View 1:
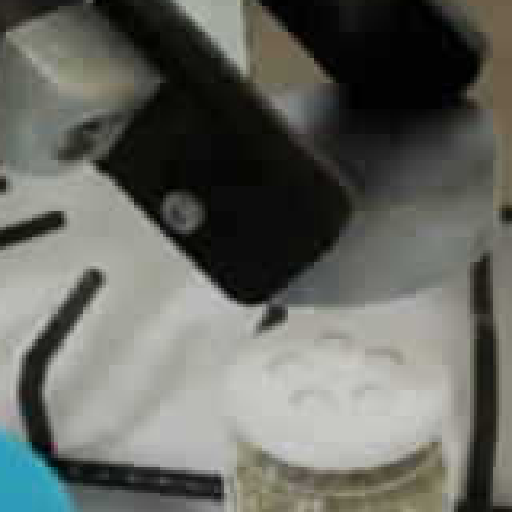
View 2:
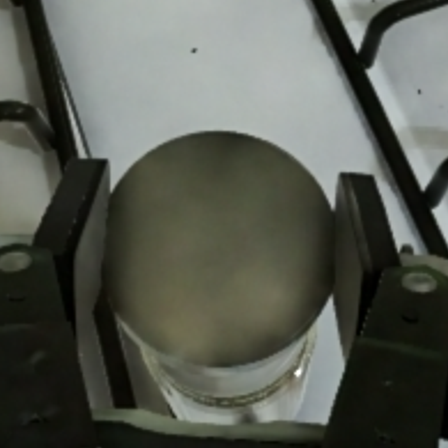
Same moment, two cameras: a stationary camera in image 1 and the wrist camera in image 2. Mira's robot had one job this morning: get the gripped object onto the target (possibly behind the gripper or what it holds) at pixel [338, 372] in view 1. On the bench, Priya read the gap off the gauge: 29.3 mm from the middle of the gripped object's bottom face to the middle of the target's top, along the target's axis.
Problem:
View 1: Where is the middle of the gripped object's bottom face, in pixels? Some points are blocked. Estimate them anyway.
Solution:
[346, 222]
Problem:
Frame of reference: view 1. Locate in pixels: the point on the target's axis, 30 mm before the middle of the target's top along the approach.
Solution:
[336, 217]
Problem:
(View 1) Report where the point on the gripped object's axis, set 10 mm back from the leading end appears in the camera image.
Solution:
[340, 162]
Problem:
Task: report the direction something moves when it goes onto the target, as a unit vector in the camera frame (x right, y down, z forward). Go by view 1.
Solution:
[0.04, 0.84, 0.54]
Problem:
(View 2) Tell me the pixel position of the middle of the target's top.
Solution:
[224, 306]
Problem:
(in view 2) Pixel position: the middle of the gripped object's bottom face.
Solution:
[216, 260]
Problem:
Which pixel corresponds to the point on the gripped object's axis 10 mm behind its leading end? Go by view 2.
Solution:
[218, 247]
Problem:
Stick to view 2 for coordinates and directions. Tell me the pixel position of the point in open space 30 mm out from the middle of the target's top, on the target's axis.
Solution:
[218, 266]
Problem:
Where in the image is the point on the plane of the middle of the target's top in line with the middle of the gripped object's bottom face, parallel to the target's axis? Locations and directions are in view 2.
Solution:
[223, 299]
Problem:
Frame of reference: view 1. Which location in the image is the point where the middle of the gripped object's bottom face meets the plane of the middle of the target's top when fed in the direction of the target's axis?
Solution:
[347, 374]
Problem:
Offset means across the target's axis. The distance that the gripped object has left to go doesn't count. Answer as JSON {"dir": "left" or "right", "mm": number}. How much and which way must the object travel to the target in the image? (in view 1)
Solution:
{"dir": "left", "mm": 1.6}
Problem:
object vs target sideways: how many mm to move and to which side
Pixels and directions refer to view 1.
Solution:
1.6 mm, left
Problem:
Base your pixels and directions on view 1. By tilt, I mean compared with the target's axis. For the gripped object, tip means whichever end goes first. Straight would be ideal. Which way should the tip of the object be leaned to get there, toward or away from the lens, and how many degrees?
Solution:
Toward the lens, 3°
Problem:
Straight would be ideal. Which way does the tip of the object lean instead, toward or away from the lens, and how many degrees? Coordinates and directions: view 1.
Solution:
Away from the lens, 3°
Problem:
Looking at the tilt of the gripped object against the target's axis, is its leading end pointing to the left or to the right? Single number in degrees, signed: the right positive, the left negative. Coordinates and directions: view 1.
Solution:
5
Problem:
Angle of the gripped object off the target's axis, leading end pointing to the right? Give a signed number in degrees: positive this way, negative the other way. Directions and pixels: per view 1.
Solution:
5
